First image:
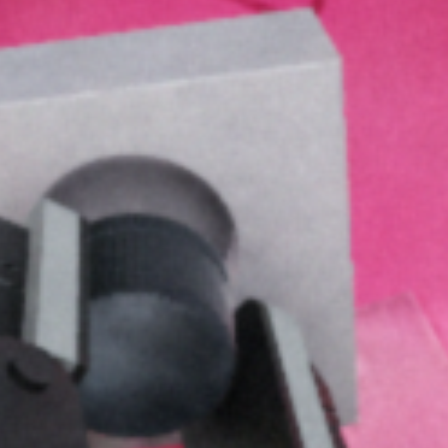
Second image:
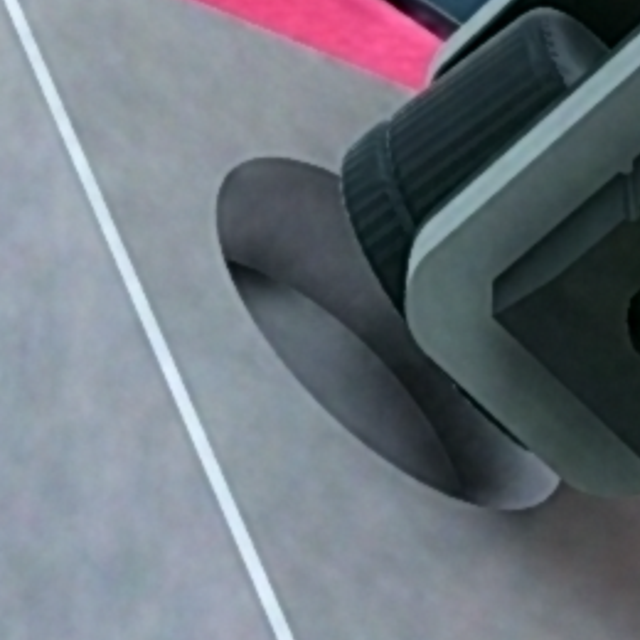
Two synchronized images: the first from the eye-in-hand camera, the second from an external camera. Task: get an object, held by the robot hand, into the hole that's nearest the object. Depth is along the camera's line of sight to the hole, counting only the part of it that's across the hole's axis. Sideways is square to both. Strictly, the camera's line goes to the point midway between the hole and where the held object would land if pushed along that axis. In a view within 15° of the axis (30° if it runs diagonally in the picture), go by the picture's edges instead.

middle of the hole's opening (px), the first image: x=130, y=257
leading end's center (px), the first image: x=135, y=291
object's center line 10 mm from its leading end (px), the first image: x=135, y=334
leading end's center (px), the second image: x=464, y=308
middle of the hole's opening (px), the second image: x=399, y=328
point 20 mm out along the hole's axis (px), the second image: x=589, y=141
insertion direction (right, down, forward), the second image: [-0.67, 0.59, 0.44]
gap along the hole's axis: 3.3 mm
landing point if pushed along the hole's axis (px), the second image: x=434, y=336
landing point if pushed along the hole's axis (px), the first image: x=135, y=281
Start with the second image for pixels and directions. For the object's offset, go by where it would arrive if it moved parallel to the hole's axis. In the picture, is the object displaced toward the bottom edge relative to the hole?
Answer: Yes
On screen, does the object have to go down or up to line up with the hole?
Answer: Up
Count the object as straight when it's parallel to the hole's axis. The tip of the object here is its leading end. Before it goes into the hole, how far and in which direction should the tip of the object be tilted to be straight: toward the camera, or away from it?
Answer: 7.6° away from the camera
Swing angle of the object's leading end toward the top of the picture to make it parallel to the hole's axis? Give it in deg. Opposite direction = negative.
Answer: -7.2
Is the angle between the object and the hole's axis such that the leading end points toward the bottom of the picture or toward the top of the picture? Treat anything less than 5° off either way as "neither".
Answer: up
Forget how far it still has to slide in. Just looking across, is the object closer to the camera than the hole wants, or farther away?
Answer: farther away
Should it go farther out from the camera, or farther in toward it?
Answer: Farther in toward the camera, 3.3 mm.
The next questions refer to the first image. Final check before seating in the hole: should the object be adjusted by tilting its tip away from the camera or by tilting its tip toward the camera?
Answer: It should be adjusted by tilting its tip 10.4° away from the camera.
